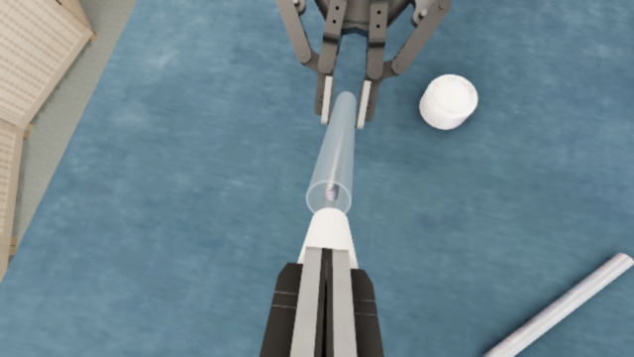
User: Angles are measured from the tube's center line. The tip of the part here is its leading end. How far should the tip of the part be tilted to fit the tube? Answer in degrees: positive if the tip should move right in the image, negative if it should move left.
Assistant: +3°

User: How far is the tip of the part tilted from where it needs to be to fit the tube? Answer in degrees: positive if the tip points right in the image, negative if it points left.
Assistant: -3°

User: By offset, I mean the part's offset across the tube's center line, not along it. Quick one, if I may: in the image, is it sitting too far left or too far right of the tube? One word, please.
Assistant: right

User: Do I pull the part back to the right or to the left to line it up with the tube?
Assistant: left

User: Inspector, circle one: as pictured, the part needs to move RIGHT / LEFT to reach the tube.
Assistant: Left

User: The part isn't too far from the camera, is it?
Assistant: Yes, it is.

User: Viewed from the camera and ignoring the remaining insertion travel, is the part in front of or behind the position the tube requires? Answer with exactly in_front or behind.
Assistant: behind

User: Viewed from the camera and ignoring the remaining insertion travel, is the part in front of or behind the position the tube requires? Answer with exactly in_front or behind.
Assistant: behind
